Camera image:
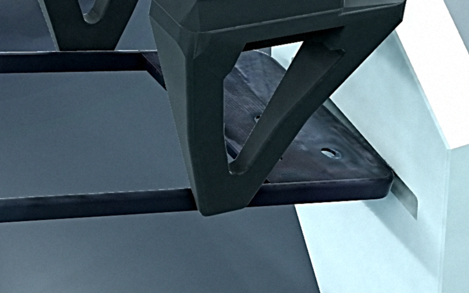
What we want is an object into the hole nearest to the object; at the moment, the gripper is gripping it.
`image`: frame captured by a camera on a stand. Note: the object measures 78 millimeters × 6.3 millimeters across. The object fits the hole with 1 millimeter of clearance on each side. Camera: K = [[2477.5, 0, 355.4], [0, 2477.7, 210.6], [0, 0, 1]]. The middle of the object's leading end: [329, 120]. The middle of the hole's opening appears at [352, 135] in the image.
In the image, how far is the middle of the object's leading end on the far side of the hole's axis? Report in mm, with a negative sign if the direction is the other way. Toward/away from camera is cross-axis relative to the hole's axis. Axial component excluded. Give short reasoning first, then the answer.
Leading end at [329, 120], hole at [352, 135]
Gap along the axis ≈ 3.9 mm
Pushed straight in, it lands at [341, 116]
Its miss has a component of 5.0 px farther from the camera
Scale that way ≈ 1.31 px/mm
Offset = 5.0 / 1.31 = 3.8 mm
Final answer: +3.8

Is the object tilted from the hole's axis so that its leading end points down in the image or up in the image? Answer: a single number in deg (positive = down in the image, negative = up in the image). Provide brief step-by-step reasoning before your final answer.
Leading end at [329, 120]
50 mm back along its center line: [191, 125]
If it were straight, that would be at [177, 164]
The difference has a component of 33.2 px up in the image
At about 3.47 px/mm, that's 33.2 / 3.47 = 9.6 mm
Its back end leans asin(9.6 / 50) = 11° that way, so its leading end points down in the image
Final answer: +11

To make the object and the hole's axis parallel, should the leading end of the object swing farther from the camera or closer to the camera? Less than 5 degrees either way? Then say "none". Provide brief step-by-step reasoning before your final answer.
If it were straight, the object would be seen about 67° from end-on
It's seen about 52° from end-on
Its back end leans 67 - 52 = 15° closer to the camera, so its leading end points farther from the camera
Final answer: closer

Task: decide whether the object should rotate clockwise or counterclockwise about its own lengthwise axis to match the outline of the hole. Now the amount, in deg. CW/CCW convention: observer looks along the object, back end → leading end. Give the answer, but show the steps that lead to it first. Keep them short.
Across its leading end, its midline runs from [326, 129] to [332, 110]
Matched to the hole, that would run from [326, 128] to [332, 111]
So it's rolled about 1° counterclockwise
Final answer: clockwise, 1 degree

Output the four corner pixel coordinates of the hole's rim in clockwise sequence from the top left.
[291, 54], [418, 198], [416, 221], [291, 76]

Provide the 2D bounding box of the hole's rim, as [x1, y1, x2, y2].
[291, 54, 418, 221]

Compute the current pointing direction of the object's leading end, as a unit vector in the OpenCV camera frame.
[0.79, -0.05, 0.62]

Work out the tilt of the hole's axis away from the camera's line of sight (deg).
67 degrees
